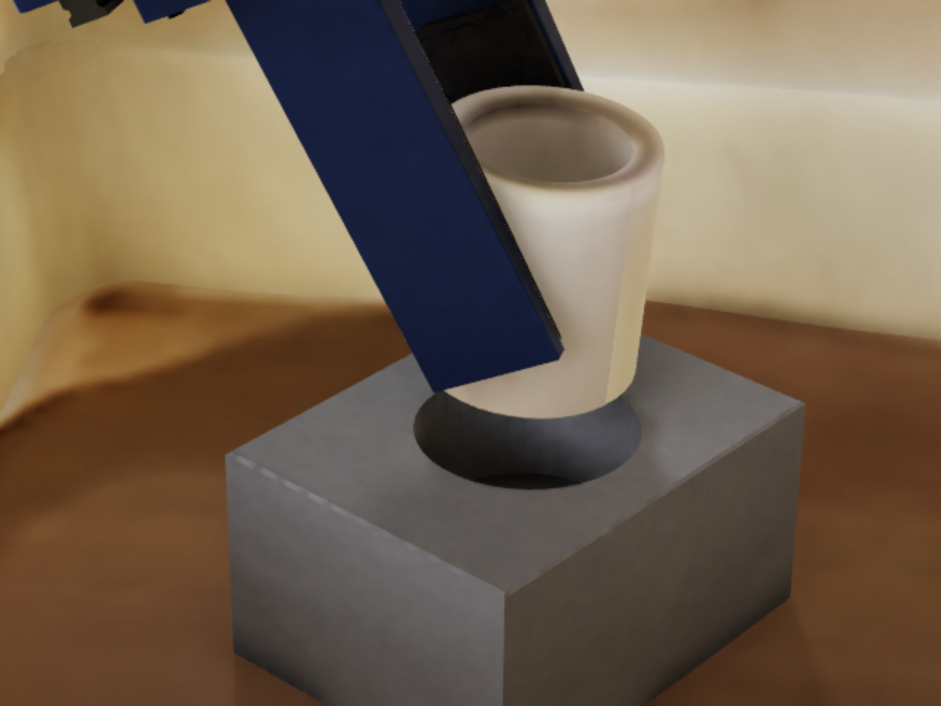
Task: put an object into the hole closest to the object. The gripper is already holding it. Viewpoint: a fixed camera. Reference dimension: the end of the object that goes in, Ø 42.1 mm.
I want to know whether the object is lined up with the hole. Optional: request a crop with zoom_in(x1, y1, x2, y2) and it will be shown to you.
zoom_in(340, 50, 910, 620)
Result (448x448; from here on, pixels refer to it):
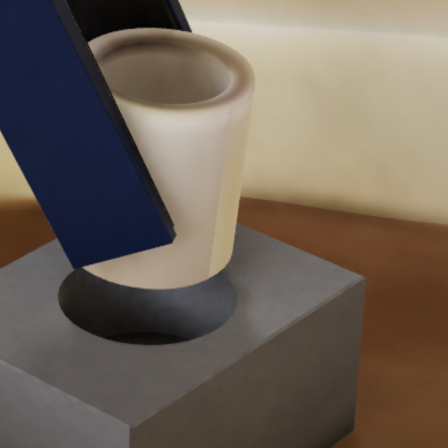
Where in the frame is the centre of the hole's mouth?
(147, 296)
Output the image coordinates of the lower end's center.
(146, 242)
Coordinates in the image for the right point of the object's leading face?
(232, 250)
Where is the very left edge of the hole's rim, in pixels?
(57, 294)
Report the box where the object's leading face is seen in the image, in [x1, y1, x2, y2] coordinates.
[59, 197, 232, 290]
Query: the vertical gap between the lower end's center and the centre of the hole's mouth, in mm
9 mm
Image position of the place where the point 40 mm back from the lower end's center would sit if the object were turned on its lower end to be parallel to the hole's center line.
(149, 94)
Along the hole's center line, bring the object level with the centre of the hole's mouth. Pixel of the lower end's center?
(145, 273)
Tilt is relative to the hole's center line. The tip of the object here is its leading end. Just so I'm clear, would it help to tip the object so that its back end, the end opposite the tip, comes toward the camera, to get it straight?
No
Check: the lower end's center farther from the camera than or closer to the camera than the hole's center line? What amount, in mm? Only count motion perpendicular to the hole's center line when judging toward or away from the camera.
farther, 11 mm
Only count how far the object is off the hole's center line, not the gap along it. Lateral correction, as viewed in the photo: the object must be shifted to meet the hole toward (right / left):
Right
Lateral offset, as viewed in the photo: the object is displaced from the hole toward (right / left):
Left
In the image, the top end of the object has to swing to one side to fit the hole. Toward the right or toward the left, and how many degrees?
Toward the left, 4°
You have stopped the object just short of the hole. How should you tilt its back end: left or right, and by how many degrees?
Left, 4°
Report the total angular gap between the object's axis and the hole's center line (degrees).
5°
